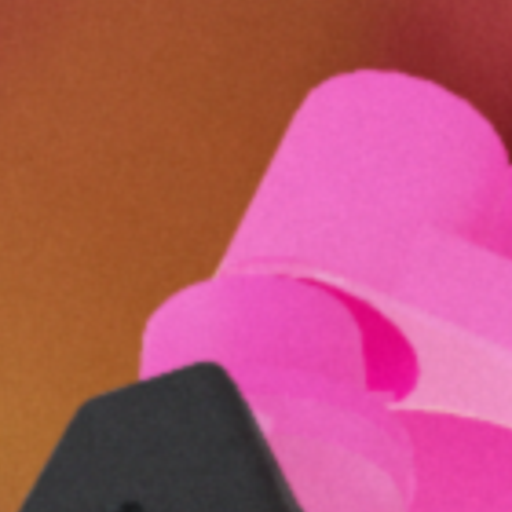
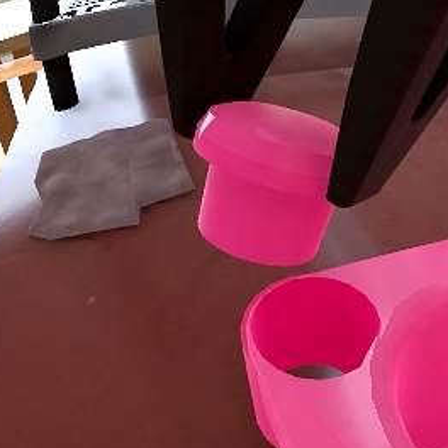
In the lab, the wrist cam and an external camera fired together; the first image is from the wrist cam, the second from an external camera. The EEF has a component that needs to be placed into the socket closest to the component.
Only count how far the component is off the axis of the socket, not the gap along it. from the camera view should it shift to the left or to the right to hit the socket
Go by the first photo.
to the right
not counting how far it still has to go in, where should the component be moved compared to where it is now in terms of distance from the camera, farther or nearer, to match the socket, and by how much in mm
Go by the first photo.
farther, 13.8 mm
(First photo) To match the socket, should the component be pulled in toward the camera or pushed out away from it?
Pushed out
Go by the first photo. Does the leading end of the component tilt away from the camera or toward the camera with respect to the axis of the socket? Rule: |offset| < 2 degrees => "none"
away
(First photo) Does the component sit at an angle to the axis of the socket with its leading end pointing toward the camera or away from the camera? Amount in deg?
away, 9.6 degrees
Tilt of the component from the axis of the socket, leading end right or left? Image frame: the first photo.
left
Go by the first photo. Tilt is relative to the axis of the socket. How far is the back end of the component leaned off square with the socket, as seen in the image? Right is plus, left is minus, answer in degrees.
20.8°
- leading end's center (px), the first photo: (251, 345)
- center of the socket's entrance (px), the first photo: (317, 344)
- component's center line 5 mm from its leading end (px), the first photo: (252, 385)
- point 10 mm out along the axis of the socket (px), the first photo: (286, 415)
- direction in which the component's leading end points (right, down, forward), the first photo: [0.01, -0.70, 0.71]
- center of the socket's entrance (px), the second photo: (316, 323)
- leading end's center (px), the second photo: (258, 233)
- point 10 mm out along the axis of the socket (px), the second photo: (317, 286)
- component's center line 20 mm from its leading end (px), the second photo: (289, 127)
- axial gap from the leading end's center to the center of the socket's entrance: 12.2 mm
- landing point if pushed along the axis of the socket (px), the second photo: (262, 280)
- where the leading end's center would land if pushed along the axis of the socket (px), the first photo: (293, 256)
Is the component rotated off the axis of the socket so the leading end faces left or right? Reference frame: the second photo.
left
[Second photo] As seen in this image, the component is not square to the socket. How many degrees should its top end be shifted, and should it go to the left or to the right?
17.2 degrees, to the left
